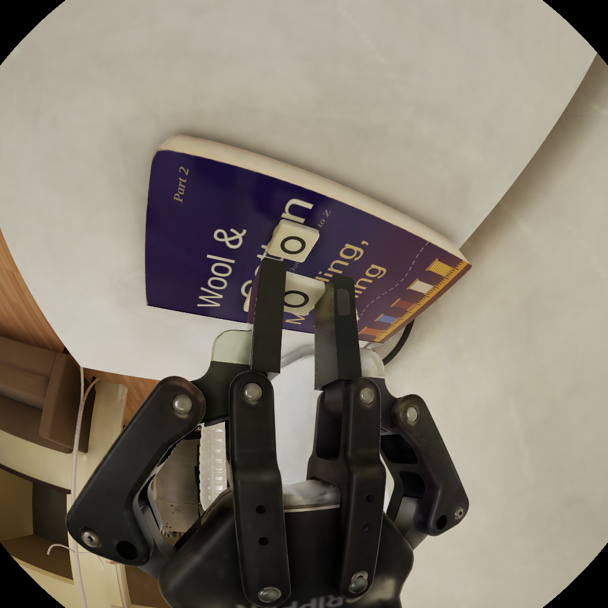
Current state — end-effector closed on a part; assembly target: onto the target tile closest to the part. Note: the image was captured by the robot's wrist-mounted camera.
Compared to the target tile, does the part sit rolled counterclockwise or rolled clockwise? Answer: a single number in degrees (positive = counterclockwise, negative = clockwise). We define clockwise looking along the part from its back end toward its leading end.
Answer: 0.4
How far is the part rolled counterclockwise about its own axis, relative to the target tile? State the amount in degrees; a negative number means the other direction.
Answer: 0.4
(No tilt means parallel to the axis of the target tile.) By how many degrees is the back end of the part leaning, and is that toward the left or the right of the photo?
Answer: 4.0°, toward the left.
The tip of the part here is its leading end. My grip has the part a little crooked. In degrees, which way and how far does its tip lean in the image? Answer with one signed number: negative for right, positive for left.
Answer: -4.0°
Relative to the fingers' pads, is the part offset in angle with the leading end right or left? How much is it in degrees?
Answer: Right, 0.2 degrees
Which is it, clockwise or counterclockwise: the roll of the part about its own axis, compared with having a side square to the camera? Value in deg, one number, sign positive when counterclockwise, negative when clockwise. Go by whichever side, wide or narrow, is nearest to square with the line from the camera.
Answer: -24.1
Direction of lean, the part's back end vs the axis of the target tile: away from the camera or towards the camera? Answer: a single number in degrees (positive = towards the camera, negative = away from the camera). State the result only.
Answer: 0.9
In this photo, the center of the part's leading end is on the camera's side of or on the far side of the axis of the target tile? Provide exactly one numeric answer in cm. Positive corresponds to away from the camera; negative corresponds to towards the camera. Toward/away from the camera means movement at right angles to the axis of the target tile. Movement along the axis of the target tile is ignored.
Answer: 0.25
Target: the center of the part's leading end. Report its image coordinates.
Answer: x=294, y=290
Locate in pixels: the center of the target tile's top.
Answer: x=293, y=245
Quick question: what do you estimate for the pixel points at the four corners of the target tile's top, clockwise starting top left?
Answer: x=281, y=223, x=321, y=235, x=303, y=264, x=266, y=254
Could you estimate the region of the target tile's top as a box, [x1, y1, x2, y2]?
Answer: [266, 223, 321, 264]
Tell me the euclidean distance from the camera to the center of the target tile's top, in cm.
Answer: 12.4 cm
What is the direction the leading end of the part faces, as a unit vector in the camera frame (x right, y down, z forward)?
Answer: [-0.04, -0.79, 0.61]
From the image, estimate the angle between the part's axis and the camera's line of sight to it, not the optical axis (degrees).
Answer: 49.6 degrees
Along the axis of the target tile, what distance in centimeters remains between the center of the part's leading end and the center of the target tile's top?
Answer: 2.53 cm
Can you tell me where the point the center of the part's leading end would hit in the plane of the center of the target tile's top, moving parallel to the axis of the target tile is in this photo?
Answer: x=289, y=249
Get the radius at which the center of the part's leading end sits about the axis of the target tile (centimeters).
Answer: 0.32 cm
